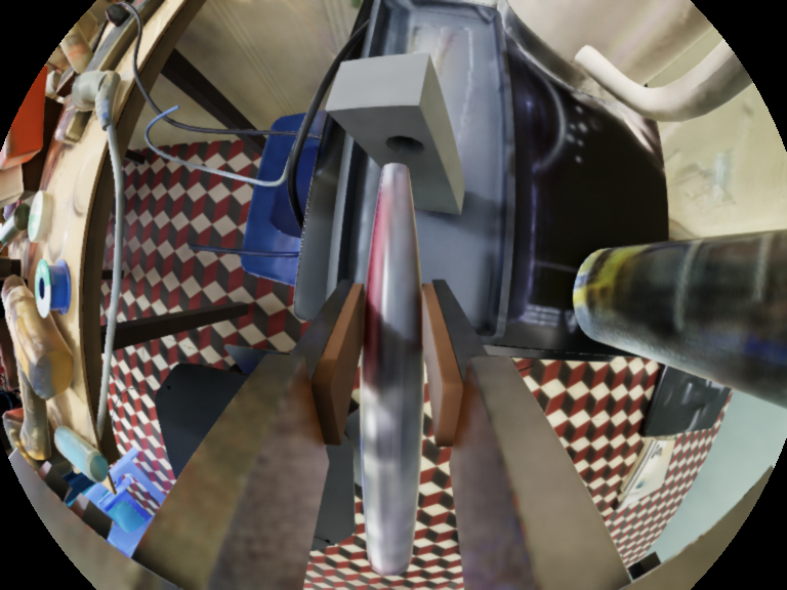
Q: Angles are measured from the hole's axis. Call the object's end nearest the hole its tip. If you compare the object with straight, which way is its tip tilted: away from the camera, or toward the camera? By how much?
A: Away from the camera, 3 degrees
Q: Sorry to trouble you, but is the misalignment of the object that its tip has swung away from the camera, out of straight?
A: Yes
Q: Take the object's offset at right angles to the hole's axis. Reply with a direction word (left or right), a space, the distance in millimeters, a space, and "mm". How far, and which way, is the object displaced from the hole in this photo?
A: left 1.5 mm
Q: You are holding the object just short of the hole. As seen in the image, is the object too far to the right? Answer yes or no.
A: No
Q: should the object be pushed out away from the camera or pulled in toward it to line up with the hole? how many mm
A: pulled in toward the camera, 2.9 mm
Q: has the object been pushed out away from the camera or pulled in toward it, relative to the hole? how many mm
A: pushed out away from the camera, 2.9 mm
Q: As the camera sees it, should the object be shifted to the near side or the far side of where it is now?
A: the near side
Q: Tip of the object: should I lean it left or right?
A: Right.
